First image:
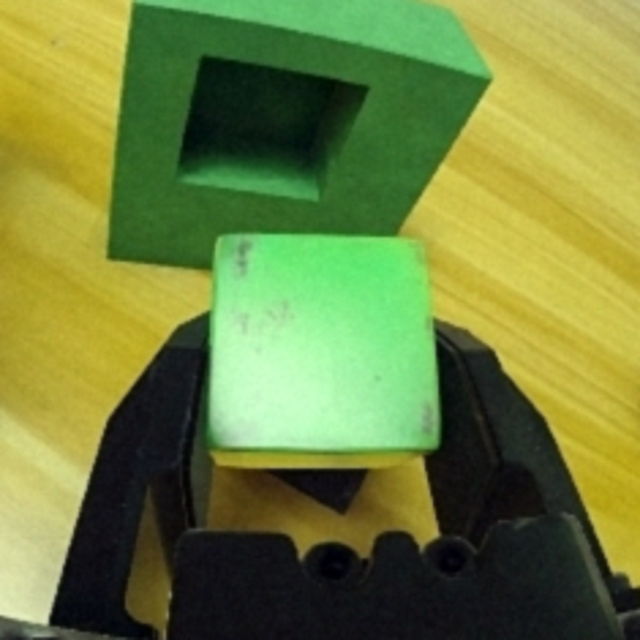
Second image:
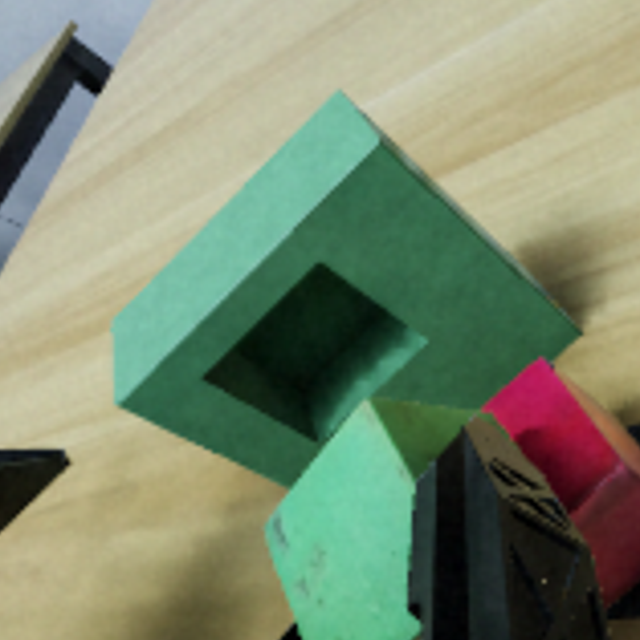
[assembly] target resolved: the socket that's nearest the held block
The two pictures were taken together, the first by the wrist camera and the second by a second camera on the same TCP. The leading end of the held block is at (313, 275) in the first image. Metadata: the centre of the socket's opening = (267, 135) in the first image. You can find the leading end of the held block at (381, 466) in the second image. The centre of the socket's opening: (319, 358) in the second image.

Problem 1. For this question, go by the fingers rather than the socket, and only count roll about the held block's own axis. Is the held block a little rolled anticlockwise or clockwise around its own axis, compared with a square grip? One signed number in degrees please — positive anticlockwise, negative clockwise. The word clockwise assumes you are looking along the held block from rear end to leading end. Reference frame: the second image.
-1
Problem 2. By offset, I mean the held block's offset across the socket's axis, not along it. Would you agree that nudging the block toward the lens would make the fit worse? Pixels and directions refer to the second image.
Yes
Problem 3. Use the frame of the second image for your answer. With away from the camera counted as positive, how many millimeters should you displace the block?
5.7 mm
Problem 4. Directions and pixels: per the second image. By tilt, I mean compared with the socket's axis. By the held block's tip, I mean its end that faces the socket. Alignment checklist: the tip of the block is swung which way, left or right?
left
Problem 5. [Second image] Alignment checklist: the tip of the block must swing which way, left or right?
right
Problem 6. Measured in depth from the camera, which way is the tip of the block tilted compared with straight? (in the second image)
Toward the camera
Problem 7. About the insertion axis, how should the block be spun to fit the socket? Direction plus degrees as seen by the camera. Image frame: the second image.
CW 14°
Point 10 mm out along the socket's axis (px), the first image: (269, 160)
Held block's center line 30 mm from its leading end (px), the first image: (314, 415)
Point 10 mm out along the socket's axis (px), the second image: (328, 381)
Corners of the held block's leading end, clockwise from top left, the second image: (365, 393), (493, 410), (393, 523), (258, 528)
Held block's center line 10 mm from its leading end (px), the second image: (401, 505)
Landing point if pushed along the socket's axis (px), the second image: (327, 337)
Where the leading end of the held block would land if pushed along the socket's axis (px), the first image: (292, 130)
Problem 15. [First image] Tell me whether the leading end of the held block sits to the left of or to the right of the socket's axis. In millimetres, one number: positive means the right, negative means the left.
6.9
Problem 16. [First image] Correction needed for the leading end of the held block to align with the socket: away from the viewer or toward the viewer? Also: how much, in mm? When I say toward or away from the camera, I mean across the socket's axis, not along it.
Away, 0.8 mm
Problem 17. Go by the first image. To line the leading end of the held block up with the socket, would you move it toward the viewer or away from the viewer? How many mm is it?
Away, 0.8 mm
